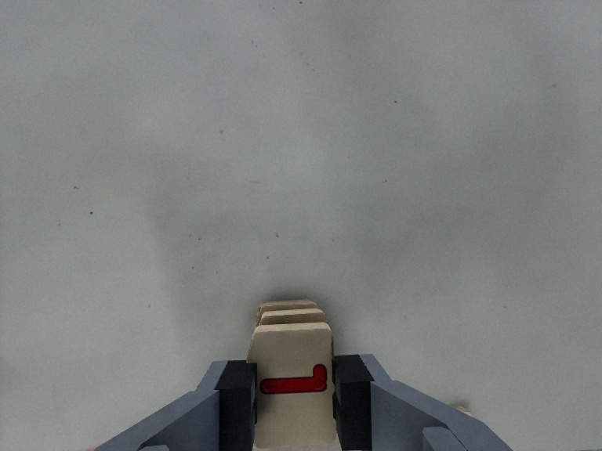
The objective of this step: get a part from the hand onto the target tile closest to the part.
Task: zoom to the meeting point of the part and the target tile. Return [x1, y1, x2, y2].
[180, 241, 390, 451]
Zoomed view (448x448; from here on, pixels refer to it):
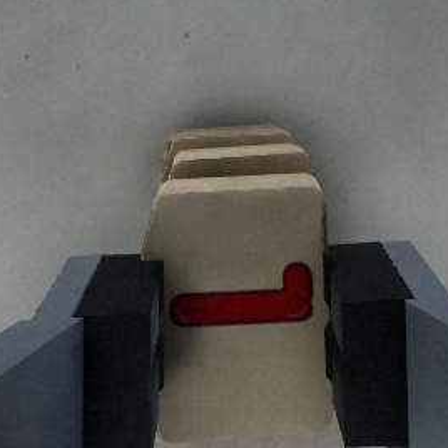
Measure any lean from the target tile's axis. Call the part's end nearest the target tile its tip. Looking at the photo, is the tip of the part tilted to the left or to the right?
To the right.
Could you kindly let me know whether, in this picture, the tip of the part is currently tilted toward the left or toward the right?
The tip is tilted toward the right.
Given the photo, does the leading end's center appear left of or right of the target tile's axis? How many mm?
left, 1.8 mm
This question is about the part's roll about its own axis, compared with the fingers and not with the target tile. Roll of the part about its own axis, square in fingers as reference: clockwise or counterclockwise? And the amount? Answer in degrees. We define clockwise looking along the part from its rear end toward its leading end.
counterclockwise, 1 degree
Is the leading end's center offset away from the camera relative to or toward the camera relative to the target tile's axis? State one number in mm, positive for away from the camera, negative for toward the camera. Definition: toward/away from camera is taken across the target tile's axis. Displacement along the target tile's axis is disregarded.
0.1
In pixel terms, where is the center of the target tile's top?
(241, 259)
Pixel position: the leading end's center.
(236, 289)
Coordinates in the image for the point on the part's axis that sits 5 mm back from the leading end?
(236, 309)
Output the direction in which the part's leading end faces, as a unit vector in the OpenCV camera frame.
[-0.06, 0.06, 1.00]
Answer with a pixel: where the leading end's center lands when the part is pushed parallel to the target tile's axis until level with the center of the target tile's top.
(232, 263)
